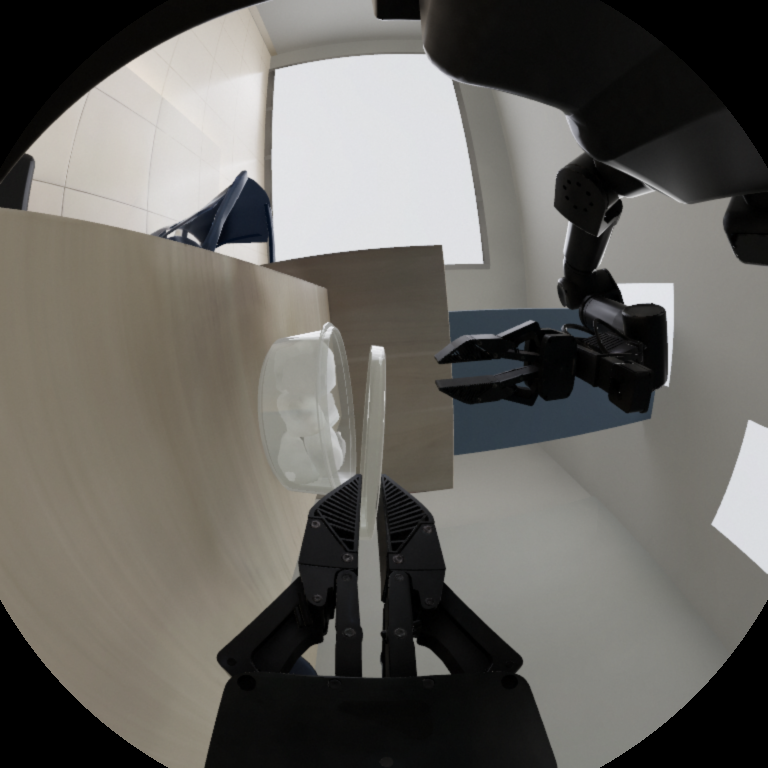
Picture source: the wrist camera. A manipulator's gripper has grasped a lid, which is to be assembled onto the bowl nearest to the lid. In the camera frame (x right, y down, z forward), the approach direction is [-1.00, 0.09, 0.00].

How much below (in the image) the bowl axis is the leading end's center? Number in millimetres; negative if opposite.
26.2
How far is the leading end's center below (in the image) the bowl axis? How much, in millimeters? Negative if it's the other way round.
26.2
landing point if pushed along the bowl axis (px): (344,443)
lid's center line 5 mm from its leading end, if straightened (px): (369,442)
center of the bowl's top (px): (344,412)
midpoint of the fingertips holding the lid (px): (369,492)
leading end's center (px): (363,442)
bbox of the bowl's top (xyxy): [326, 326, 356, 498]
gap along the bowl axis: 15.2 mm
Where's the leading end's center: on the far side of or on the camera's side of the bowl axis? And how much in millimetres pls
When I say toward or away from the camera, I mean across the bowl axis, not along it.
Hard to tell from this view: somewhere between 21.0 mm to the camera's side and 3.0 mm to the far side. I'd look again from closer, or from another side.
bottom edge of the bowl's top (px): (352,497)
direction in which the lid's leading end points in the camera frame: [-0.99, -0.08, -0.07]
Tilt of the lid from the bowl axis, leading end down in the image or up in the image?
up
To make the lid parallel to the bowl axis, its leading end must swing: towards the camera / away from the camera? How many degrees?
away, 6°
